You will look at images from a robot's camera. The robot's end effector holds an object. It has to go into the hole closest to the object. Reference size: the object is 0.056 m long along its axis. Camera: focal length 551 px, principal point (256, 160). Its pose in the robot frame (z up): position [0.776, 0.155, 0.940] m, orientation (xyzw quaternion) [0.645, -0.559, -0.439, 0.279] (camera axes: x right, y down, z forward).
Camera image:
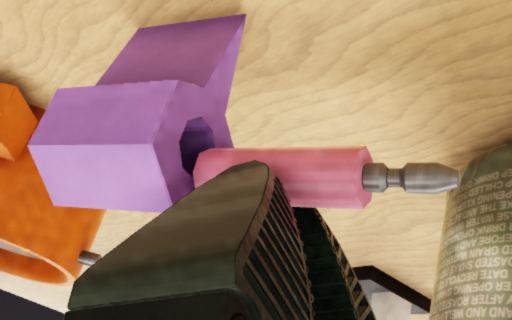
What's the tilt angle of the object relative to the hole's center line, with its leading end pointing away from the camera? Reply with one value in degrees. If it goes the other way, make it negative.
0

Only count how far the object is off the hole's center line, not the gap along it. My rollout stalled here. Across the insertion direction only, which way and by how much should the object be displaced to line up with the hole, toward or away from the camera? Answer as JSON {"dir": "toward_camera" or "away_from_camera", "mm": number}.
{"dir": "toward_camera", "mm": 1.5}

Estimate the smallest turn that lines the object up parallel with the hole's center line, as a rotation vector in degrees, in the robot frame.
[-1, 0, 0]

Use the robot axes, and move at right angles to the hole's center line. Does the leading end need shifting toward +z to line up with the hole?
No

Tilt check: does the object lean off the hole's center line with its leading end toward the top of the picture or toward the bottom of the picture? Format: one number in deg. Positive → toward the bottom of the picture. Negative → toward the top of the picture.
1

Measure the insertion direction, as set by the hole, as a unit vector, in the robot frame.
[-0.41, 0.91, 0.00]

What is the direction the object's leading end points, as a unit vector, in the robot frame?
[-0.41, 0.91, 0.01]

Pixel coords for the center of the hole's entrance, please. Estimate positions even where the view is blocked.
(198, 148)

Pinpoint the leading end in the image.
(207, 175)

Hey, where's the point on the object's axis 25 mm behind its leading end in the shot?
(306, 176)

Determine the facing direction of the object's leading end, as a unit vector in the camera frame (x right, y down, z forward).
[-0.88, 0.00, 0.48]

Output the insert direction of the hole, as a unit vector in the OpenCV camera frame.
[-0.88, -0.01, 0.48]

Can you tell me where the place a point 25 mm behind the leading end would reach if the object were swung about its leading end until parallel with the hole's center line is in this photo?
(306, 178)
